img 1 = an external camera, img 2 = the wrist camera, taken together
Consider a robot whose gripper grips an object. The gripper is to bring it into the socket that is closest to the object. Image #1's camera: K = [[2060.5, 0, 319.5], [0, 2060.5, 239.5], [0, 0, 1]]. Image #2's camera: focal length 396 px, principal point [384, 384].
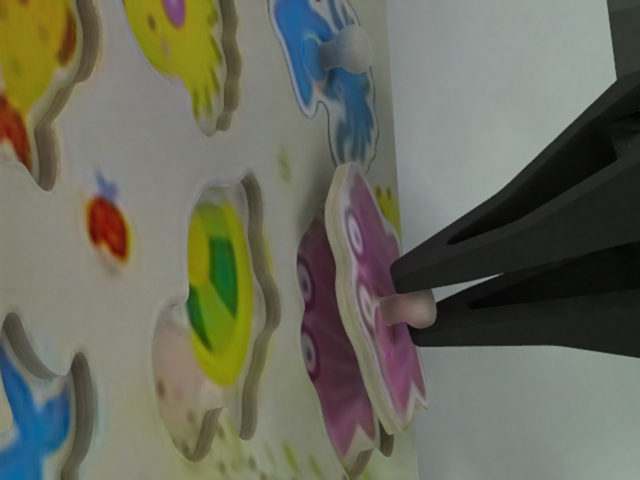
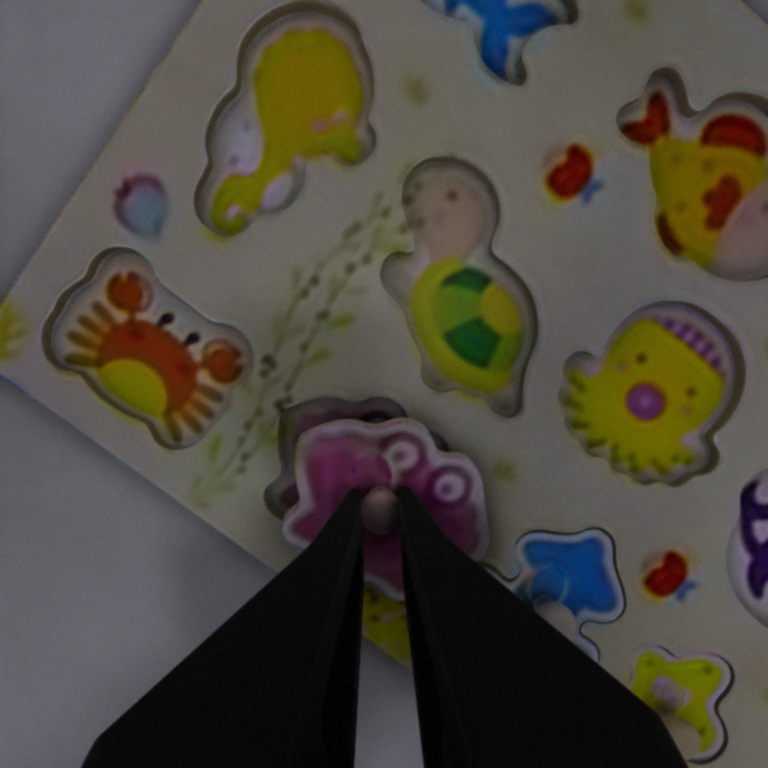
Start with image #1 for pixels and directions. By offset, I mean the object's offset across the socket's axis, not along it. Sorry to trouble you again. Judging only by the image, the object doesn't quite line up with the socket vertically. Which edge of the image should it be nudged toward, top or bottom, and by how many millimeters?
Bottom, 8.0 mm

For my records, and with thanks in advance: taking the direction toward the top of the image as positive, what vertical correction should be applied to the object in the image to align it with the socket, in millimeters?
-8.0 mm

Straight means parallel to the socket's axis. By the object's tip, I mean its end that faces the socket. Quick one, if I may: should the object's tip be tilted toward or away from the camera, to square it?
Away

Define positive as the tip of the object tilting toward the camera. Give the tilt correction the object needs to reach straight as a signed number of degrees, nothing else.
-5

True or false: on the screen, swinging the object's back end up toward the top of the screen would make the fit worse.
True

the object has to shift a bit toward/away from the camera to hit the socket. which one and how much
toward, 2.0 mm

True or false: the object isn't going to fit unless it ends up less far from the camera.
True
